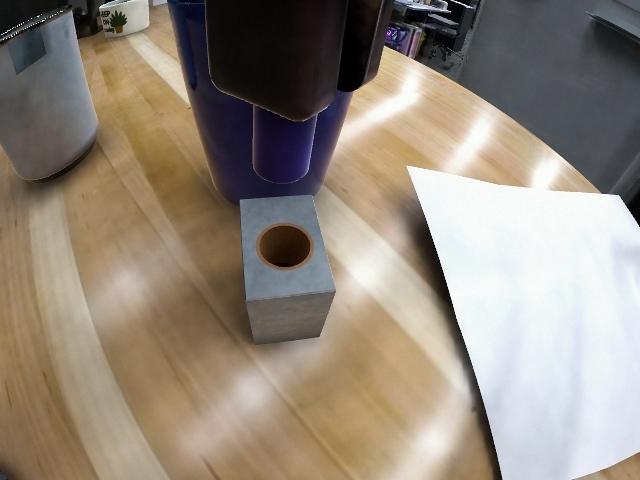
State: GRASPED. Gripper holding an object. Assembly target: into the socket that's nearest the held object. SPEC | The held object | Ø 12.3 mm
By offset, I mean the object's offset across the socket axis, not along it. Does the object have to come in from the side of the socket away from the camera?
Yes
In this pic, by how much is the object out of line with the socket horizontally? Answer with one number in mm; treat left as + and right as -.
+2 mm
